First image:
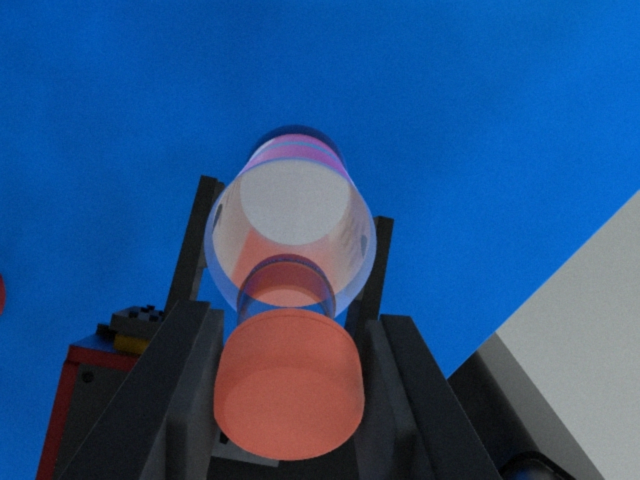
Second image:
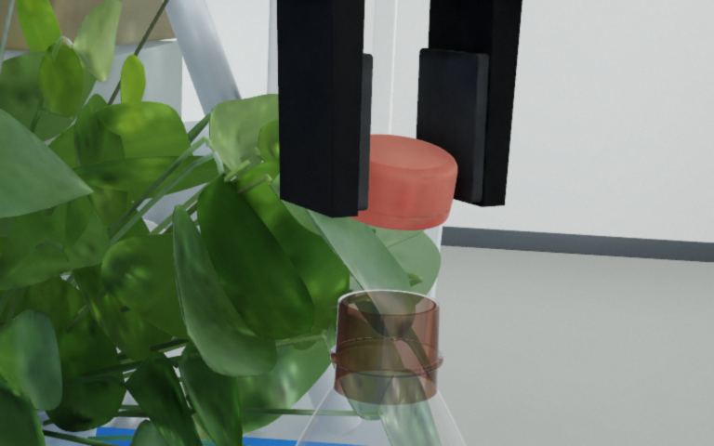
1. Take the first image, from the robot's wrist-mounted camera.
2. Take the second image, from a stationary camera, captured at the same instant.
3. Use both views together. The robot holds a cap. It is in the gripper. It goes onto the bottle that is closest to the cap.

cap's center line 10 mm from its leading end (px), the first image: (288,395)
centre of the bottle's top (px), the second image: (389,302)
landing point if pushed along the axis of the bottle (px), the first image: (292,313)
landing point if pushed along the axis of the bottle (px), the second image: (385,297)
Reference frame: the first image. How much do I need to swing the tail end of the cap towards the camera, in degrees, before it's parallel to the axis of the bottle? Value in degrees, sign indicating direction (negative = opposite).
11
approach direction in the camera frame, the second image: [-0.04, 0.98, 0.20]
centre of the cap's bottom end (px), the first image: (290,361)
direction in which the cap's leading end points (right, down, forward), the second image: [-0.13, 0.92, 0.37]
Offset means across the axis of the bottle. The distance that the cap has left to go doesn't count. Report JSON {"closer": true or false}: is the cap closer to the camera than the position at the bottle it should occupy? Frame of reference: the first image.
{"closer": true}
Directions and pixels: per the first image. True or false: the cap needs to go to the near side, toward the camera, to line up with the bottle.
False
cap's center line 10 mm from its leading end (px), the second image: (395,170)
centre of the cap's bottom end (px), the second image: (390,207)
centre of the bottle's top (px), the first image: (284,328)
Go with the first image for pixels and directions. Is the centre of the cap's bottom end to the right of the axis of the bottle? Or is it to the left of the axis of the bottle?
right
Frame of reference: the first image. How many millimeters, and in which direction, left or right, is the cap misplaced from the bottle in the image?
1.8 mm, right
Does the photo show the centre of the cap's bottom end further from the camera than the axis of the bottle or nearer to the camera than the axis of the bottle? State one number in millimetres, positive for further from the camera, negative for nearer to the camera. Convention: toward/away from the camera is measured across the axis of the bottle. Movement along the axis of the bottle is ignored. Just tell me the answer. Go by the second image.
4.7
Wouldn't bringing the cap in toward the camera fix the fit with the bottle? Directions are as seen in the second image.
Yes
